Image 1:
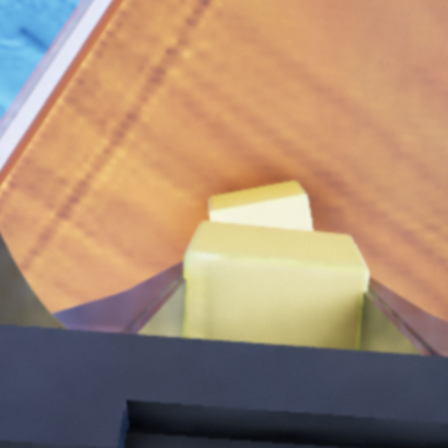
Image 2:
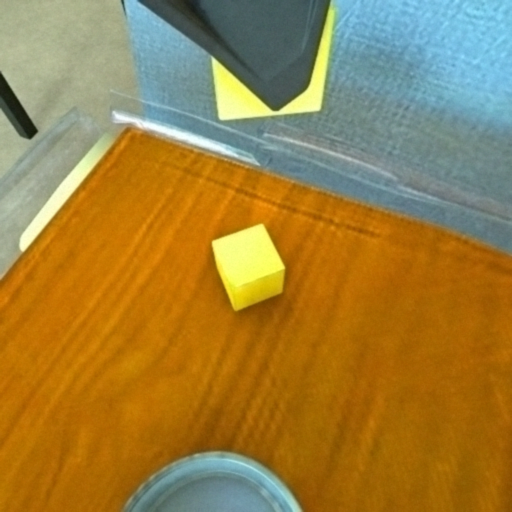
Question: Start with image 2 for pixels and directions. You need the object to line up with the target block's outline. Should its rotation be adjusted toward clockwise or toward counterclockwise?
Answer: It should be adjusted toward counterclockwise.

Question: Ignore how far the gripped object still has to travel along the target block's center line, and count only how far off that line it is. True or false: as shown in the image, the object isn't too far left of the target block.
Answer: True

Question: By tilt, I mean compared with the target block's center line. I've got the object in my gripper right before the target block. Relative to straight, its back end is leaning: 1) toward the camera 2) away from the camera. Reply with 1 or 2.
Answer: 2

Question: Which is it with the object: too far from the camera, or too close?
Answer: Too far from the camera, 7.8 mm.
